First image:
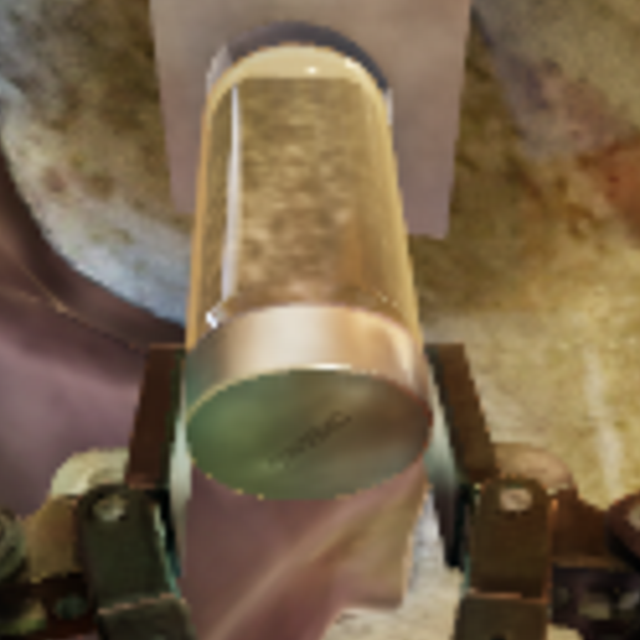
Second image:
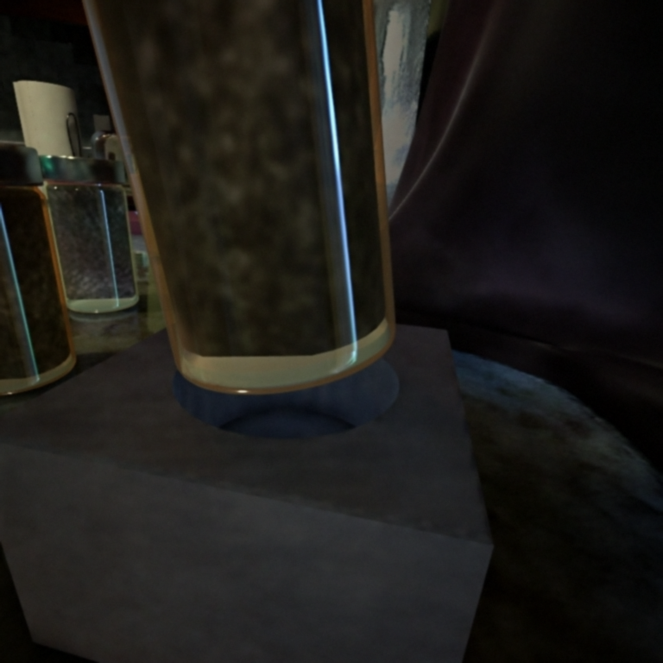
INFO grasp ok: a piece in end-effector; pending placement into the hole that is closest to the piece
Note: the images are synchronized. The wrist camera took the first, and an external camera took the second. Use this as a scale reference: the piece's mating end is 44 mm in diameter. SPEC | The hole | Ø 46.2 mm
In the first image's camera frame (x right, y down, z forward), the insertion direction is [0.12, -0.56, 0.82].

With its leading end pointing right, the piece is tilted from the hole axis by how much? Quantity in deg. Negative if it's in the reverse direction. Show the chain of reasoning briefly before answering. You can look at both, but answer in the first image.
Leading end at x=294, y=115
50 mm back along its center line: x=300, y=267
If it were straight, that would be at x=256, y=264
The difference has a component of 43.8 px right
At about 4.95 px/mm, that's 43.8 / 4.95 = 8.8 mm
Its back end leans asin(8.8 / 50) = 10° that way, so its leading end points left
Answer: -10
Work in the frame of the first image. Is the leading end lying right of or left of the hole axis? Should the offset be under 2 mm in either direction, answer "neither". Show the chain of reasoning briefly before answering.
Leading end at x=294, y=115, hole at x=298, y=102
Gap along the axis ≈ 4.8 mm
Pushed straight in, it lands at x=298, y=103
Its miss has a component of 0.2 px right
Scale that way ≈ 4.07 px/mm
Offset = 0.2 / 4.07 = 0.0 mm
Answer: neither
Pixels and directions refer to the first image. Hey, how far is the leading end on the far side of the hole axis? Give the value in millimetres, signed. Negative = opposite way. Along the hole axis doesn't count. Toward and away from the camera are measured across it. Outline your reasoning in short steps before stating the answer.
The first image: leading end at x=294, y=115, hole at x=298, y=102
The second image: leading end at x=290, y=350, hole at x=289, y=372
Let g be the gap along the axis, d the offset away from the first image's camera, and s the offset to the right in the first image
s ≈ 0.1 mm
In the first image it looks 3.1 mm out along the axis: 0.61 g + 0.79 d = 3.1
In the second image it looks 4.4 mm out along the axis: 0.89 g + 0.39 d + 0.22 s = 4.4
Solving: g = 4.8 mm, d = 0.2 mm
Answer: 0.2
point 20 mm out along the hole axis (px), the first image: x=284, y=154
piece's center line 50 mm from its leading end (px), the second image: x=246, y=76
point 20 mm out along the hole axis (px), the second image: x=291, y=279
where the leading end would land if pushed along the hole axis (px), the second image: x=289, y=371
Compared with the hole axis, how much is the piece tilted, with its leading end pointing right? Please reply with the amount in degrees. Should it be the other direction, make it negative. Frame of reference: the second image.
10
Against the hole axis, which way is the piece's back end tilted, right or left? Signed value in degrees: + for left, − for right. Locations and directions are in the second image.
10
